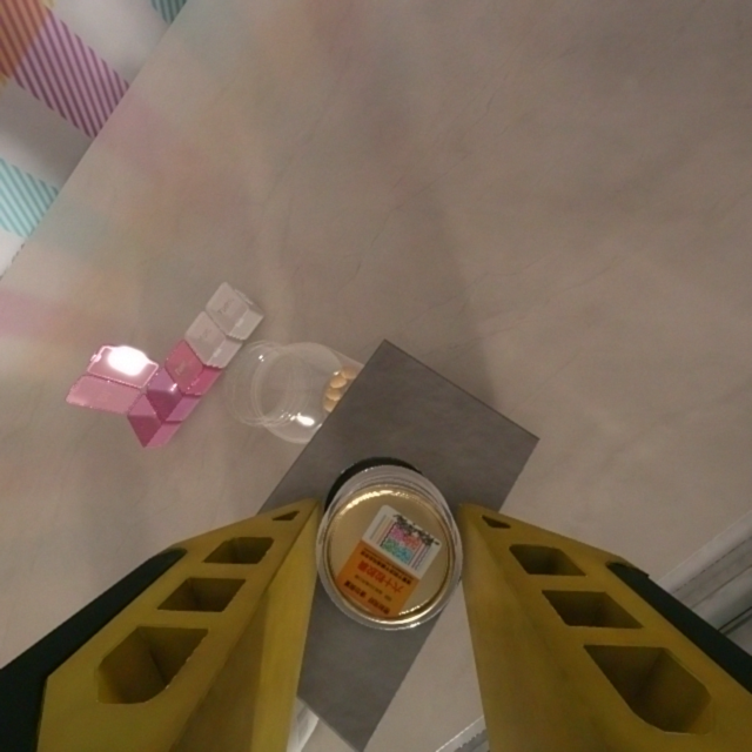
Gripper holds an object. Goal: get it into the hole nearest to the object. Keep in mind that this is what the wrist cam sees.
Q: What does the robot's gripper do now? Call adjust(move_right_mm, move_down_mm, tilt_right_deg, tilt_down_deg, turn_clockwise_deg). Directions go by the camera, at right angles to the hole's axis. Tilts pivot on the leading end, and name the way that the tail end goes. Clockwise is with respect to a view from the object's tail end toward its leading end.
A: adjust(-2.4, -0.3, 2, -10, 0)

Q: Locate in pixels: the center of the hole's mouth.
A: [381, 522]

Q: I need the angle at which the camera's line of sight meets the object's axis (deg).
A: 23°

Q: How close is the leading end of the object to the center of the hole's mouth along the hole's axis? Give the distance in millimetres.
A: Hard to tell from nearly end-on: roughly 3 to 15 mm. A look from the side would help.

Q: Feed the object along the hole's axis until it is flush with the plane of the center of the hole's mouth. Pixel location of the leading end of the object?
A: [388, 523]

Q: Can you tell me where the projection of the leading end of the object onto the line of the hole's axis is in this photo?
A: [381, 528]
